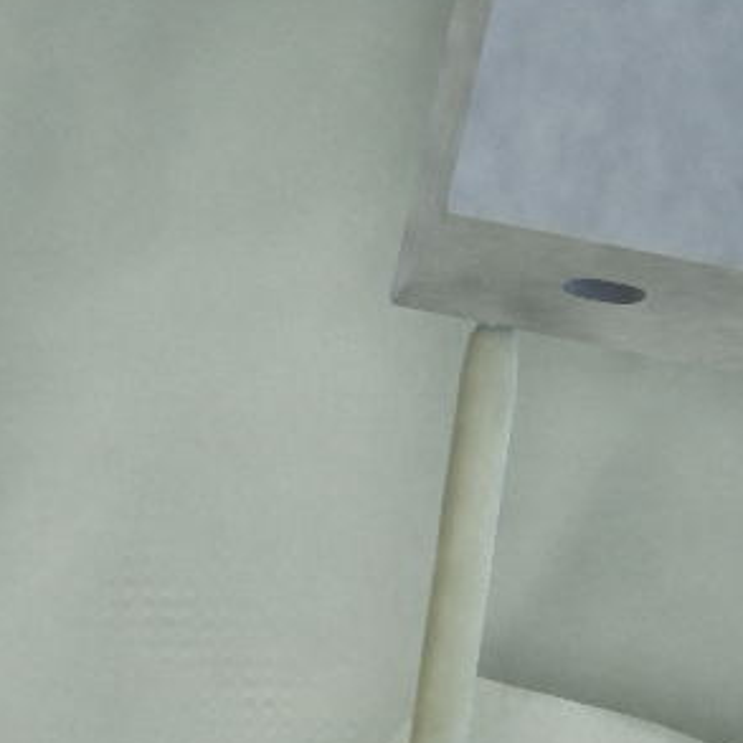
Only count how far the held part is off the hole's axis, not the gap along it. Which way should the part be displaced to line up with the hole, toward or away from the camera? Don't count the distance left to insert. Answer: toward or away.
toward

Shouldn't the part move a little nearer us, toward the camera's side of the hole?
Yes

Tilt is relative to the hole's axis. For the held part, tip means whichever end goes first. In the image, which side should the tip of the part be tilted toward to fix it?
Right

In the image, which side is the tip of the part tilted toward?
Left

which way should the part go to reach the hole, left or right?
right

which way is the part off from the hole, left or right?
left

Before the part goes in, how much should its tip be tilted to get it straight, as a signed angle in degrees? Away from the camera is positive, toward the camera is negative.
+14°

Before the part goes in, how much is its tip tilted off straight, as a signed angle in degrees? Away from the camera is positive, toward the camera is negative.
-14°

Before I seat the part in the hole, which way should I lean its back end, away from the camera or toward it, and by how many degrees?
Toward the camera, by 14 degrees.
